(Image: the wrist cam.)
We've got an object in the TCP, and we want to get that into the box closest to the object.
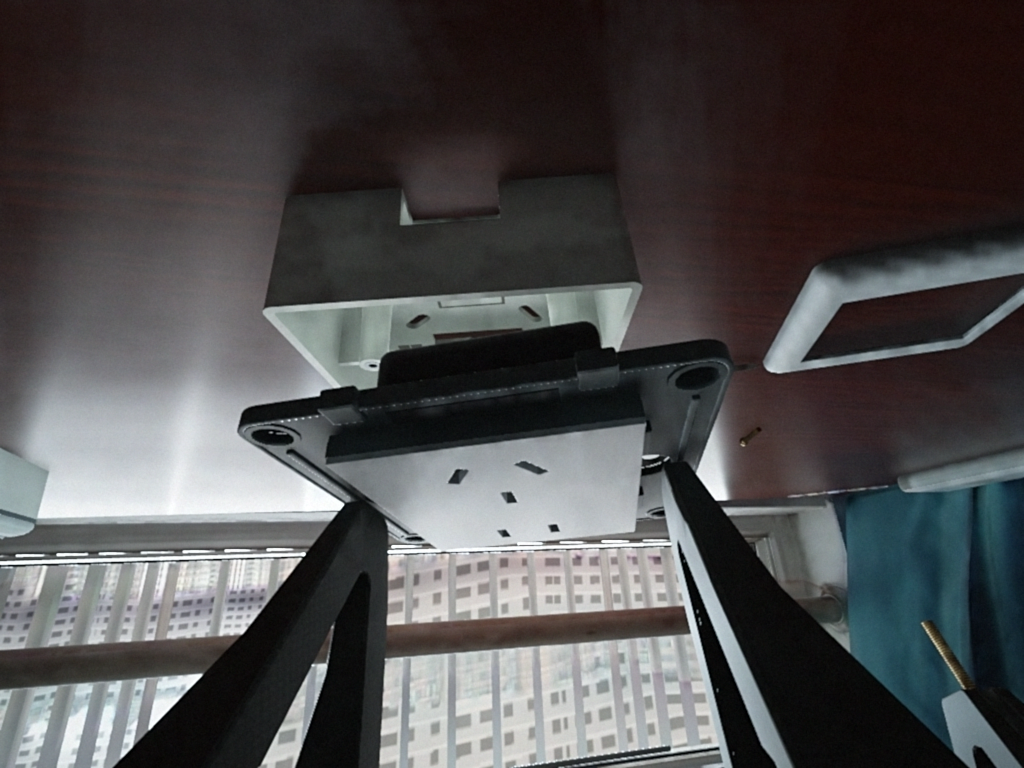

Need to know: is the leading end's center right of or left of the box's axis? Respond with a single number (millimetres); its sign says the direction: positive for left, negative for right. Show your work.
Leading end at [507, 394], box at [471, 373]
Gap along the axis ≈ 17.8 mm
Pushed straight in, it lands at [503, 331]
Its miss has a component of 33.9 px right
Scale that way ≈ 3.5 px/mm
Offset = 33.9 / 3.5 = 9.7 mm
So: -9.7
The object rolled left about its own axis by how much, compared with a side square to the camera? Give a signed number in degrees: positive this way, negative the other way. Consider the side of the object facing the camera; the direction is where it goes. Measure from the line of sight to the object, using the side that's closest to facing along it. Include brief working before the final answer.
Across its leading end, its midline runs from [421, 406] to [598, 381]
Square to the camera, that would run from [417, 399] to [597, 389]
So it's rolled about 9° left
So: +9
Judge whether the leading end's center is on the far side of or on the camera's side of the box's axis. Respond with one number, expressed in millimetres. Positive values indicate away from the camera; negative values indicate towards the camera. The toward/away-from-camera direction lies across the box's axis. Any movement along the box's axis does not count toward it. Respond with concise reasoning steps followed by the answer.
Leading end at [507, 394], box at [471, 373]
Gap along the axis ≈ 17.8 mm
Pushed straight in, it lands at [503, 331]
Its miss has a component of 40.3 px towards the camera
Scale that way ≈ 1.55 px/mm
Offset = 40.3 / 1.55 = 26.0 mm
So: -26.0
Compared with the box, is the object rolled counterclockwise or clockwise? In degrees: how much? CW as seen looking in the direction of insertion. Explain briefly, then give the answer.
Across its leading end, its midline runs from [421, 406] to [598, 381]
Matched to the box, that would run from [417, 400] to [597, 388]
So it's rolled about 8° counterclockwise
So: counterclockwise, 8°
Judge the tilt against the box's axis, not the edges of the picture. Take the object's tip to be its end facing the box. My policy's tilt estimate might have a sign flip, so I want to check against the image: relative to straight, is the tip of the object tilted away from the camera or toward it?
The tip is tilted away from the camera.
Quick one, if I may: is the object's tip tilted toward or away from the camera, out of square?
Away
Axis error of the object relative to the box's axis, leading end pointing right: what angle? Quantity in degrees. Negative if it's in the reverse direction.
+1
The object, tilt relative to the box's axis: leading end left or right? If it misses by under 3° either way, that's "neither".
neither
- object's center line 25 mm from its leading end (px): [513, 491]
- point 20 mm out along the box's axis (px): [473, 435]
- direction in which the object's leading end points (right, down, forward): [-0.05, -0.85, 0.53]
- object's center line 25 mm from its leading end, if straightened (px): [514, 496]
